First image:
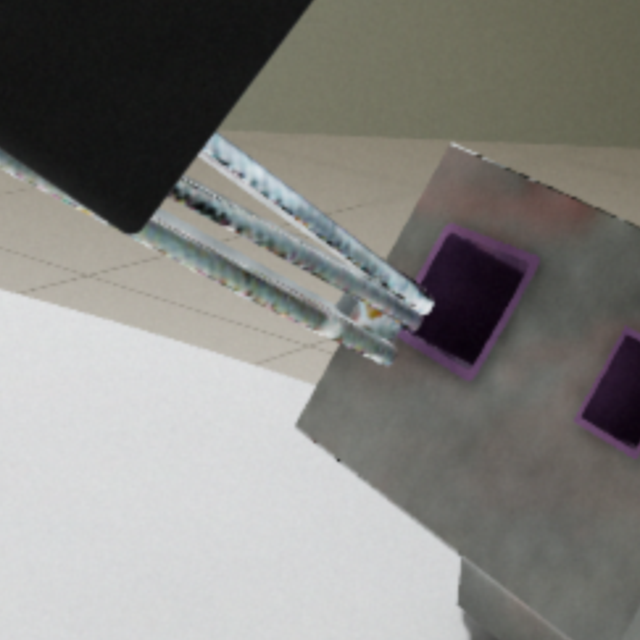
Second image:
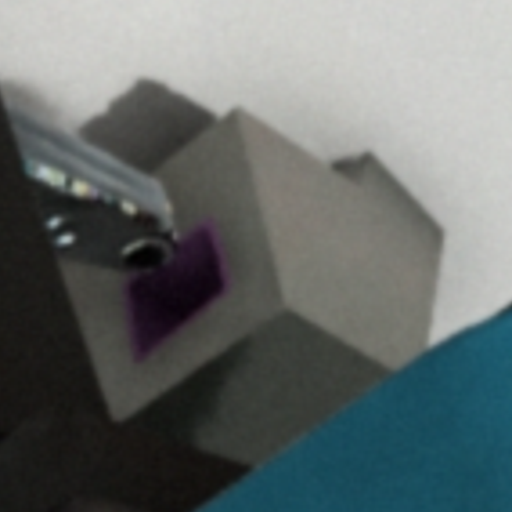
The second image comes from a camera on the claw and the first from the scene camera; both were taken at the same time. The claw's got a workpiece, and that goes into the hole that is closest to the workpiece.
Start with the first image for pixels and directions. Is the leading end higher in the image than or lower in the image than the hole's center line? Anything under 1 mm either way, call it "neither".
lower
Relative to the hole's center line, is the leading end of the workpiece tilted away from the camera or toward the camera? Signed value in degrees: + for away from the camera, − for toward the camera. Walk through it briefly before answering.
If it were straight, the workpiece would be seen about 55° from end-on
It's seen about 51° from end-on
Its back end leans 55 - 51 = 4° toward the camera, so its leading end points away from the camera
Final answer: 4
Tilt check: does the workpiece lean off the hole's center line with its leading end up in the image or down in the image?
down
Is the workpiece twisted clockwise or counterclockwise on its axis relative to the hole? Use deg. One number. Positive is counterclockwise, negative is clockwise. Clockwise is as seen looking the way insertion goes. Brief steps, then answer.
Across its leading end, its midline runs from [382, 361] to [430, 291]
Matched to the hole, that would run from [384, 362] to [429, 290]
So it's rolled about 4° clockwise
Final answer: -4
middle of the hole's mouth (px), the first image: [462, 295]
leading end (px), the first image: [406, 326]
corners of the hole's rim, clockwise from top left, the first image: [453, 224], [530, 264], [471, 372], [397, 325]
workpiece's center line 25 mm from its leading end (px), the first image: [199, 196]
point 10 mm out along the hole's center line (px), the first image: [377, 250]
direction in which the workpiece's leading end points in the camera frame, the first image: [0.63, 0.43, 0.65]
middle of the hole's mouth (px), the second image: [174, 289]
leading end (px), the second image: [164, 241]
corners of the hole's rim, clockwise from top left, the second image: [127, 284], [209, 222], [225, 294], [139, 355]
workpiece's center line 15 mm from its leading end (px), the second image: [63, 197]
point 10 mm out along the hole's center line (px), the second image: [112, 253]
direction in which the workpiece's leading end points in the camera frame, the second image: [0.78, 0.32, 0.54]
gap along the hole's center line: 2.5 mm
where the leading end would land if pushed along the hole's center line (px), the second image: [179, 249]
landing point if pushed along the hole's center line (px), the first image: [426, 336]
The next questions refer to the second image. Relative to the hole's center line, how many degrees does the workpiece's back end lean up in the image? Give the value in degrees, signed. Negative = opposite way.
-6
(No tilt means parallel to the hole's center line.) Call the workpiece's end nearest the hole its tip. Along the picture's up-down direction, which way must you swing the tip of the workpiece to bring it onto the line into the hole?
Downward
